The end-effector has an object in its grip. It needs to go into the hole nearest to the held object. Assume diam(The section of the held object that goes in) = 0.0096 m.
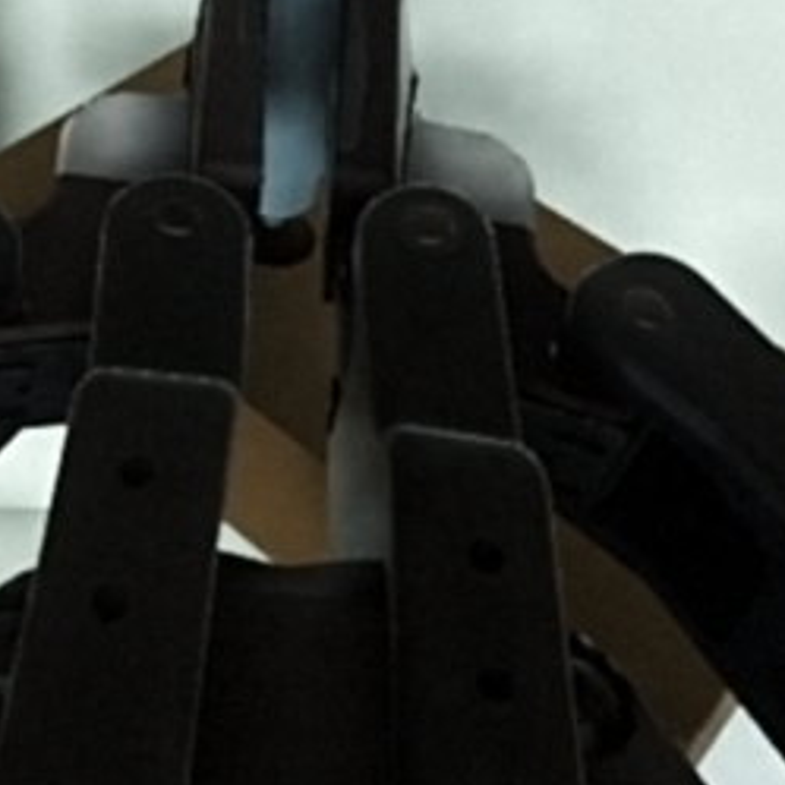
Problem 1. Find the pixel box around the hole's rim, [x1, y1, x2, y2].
[230, 206, 316, 267]
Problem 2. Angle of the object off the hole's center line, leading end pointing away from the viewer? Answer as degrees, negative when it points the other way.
6
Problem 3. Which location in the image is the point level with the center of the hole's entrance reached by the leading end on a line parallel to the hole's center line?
(272, 224)
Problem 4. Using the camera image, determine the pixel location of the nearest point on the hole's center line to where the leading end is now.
(273, 234)
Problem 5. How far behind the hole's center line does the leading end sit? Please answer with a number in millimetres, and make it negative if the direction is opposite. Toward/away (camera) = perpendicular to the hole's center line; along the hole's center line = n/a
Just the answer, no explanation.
2
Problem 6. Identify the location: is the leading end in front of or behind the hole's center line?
Behind
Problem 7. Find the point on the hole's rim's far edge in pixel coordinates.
(278, 206)
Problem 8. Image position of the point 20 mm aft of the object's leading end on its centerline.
(288, 112)
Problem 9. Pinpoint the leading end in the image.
(273, 222)
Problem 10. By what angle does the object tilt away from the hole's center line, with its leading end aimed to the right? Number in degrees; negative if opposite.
0
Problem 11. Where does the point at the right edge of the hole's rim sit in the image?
(317, 243)
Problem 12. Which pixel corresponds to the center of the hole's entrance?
(273, 236)
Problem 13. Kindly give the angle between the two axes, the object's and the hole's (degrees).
6
